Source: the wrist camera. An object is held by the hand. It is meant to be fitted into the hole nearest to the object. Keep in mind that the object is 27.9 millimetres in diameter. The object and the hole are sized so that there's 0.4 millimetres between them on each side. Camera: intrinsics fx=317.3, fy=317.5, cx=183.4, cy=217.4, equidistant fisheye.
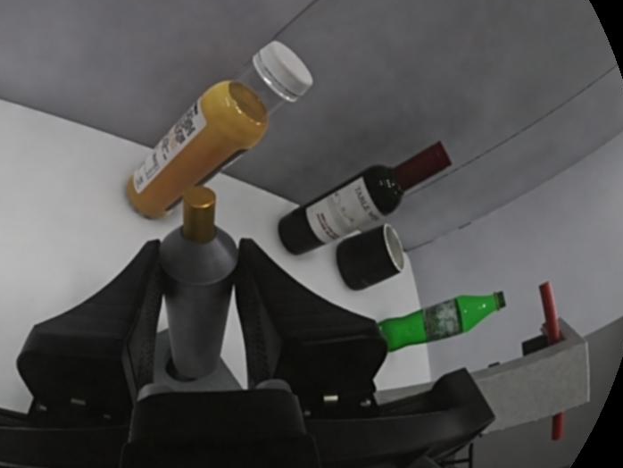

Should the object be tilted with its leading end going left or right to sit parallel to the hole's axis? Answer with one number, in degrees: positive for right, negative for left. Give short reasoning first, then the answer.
Leading end at [196, 357]
50 mm back along its center line: [197, 318]
If it were straight, that would be at [197, 319]
The difference has a component of 0.0 px right
At about 2.13 px/mm, that's 0.0 / 2.13 = 0.0 mm
Its rear end leans asin(0.0 / 50) = 0° that way
Answer: 0

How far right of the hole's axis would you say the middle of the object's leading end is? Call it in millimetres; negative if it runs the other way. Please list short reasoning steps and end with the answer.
Leading end at [196, 357], hole at [185, 361]
Gap along the axis ≈ 13.9 mm
Pushed straight in, it lands at [196, 365]
Its miss has a component of 10.3 px right
Scale that way ≈ 1.56 px/mm
Offset = 10.3 / 1.56 = 6.6 mm
Answer: 6.6

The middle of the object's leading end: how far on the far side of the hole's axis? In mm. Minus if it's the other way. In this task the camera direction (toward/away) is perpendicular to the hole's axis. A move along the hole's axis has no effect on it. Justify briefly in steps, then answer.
Leading end at [196, 357], hole at [185, 361]
Gap along the axis ≈ 13.9 mm
Pushed straight in, it lands at [196, 365]
Its miss has a component of 3.8 px towards the camera
Scale that way ≈ 1.42 px/mm
Offset = 3.8 / 1.42 = 2.7 mm
Answer: -2.7

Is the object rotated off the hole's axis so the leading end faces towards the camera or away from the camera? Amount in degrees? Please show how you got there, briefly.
Leading end at [196, 357]
50 mm back along its center line: [197, 318]
If it were straight, that would be at [197, 319]
The difference has a component of 1.0 px away from the camera
At about 1.85 px/mm, that's 1.0 / 1.85 = 0.5 mm
Its rear end leans asin(0.5 / 50) = 1° that way, so its leading end points towards the camera
Answer: 1° towards
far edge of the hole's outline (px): [185, 341]
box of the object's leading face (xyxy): [173, 337, 219, 379]
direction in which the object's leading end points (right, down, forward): [0.02, 0.73, 0.68]
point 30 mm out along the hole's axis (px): [184, 343]
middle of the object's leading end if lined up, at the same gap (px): [185, 353]
